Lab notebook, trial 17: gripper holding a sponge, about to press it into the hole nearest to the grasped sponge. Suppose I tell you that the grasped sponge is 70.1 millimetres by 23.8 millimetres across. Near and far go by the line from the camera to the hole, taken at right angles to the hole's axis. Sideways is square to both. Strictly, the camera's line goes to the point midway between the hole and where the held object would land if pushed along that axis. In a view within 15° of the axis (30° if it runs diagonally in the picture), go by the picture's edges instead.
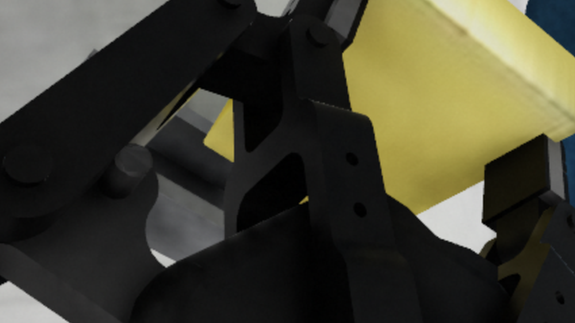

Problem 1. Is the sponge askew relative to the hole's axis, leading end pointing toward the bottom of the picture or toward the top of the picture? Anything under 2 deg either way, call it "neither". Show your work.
Leading end at [296, 170]
50 mm back along its center line: [374, 111]
If it were straight, that would be at [375, 115]
The difference has a component of 4.2 px toward the top of the picture
At about 3.18 px/mm, that's 4.2 / 3.18 = 1.3 mm
Its rear end leans asin(1.3 / 50) = 1° that way, so its leading end points toward the bottom of the picture
Final answer: neither
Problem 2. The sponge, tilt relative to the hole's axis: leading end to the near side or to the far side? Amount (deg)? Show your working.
If it were straight, the sponge would be seen about 36° from end-on
It's seen about 37° from end-on
Its rear end leans 37 - 36 = 1° to the far side, so its leading end points to the near side
Final answer: Near side, 1 deg
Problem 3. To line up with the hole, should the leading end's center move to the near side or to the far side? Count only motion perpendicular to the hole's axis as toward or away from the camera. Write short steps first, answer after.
Leading end at [296, 170], hole at [208, 167]
Gap along the axis ≈ 33.9 mm
Pushed straight in, it lands at [256, 199]
Its miss has a component of 17.5 px to the far side
Scale that way ≈ 2.21 px/mm
Offset = 17.5 / 2.21 = 7.9 mm
Final answer: Near side
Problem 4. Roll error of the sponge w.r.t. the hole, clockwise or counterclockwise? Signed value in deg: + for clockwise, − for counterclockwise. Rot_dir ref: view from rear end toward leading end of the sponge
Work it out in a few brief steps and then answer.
Across its leading end, its midline runs from [216, 119] to [370, 218]
Matched to the hole, that would run from [215, 120] to [371, 216]
So it's rolled about 1° clockwise
Final answer: 1
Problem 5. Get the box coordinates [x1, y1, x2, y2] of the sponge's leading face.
[200, 95, 378, 244]
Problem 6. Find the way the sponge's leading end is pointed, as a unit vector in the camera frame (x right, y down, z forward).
[-0.58, 0.47, 0.66]
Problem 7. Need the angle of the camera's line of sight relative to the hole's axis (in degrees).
30 deg
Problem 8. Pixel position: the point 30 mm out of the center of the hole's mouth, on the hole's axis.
[240, 138]
